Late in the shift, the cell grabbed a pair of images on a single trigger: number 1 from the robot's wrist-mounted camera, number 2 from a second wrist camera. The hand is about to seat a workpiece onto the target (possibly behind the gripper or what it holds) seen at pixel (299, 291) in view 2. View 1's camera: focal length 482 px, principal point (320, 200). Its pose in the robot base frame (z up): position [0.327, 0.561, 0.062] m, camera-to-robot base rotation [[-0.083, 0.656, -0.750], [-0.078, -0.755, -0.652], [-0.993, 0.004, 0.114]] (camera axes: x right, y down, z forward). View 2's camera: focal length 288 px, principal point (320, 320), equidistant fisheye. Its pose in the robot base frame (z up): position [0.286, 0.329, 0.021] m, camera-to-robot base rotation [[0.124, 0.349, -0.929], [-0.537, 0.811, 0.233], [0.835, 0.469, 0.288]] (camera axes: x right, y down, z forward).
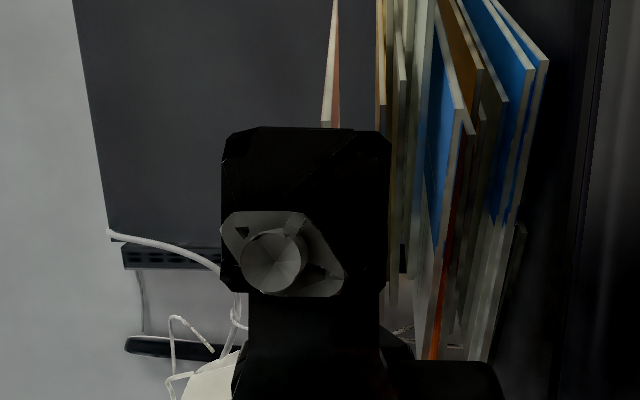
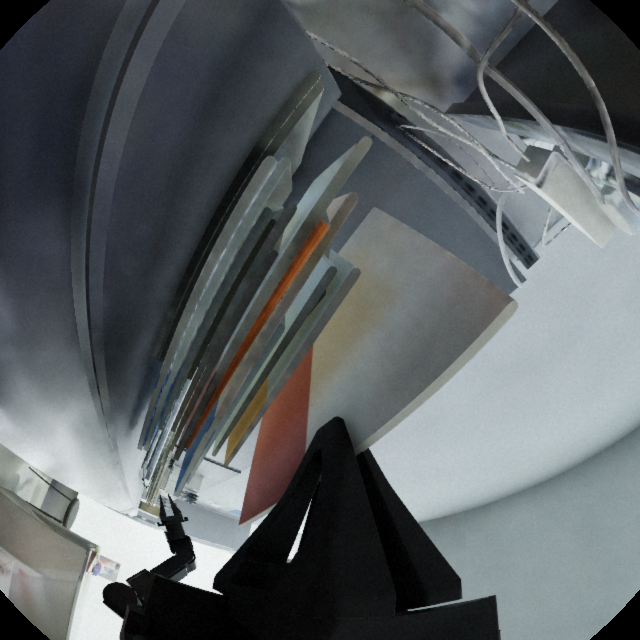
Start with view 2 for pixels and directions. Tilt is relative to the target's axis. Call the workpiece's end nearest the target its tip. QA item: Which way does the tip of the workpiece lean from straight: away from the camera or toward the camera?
The tip leans 2° away from the camera.

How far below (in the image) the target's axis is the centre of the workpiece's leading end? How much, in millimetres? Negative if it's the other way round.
+8.3

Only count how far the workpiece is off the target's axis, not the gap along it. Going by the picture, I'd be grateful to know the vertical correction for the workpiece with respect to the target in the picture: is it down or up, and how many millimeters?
Up, 8.3 mm

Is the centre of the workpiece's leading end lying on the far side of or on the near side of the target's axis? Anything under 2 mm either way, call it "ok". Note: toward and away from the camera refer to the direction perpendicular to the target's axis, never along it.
near side

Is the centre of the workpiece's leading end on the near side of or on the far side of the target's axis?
near side

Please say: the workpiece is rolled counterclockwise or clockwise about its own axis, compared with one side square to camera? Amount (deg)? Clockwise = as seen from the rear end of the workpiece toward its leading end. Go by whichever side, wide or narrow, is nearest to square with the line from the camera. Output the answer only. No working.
23 deg counterclockwise

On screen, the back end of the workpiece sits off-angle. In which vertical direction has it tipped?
Down

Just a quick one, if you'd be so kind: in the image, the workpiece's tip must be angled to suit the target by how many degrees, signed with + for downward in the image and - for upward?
+3°

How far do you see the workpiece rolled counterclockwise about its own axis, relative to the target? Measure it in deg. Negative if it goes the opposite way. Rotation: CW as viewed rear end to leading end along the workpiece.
+10
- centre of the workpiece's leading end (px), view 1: (338, 179)
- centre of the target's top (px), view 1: (375, 158)
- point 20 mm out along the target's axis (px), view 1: (344, 158)
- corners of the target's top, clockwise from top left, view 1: (374, 37), (375, 215), (375, 322), (375, 129)
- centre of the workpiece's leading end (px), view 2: (326, 319)
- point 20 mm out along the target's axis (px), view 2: (321, 303)
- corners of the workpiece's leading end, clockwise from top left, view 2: (374, 206), (513, 298), (238, 525), (285, 324)
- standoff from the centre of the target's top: 22.8 mm
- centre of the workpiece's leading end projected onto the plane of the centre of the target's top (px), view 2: (299, 304)
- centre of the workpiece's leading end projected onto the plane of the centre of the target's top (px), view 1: (375, 178)
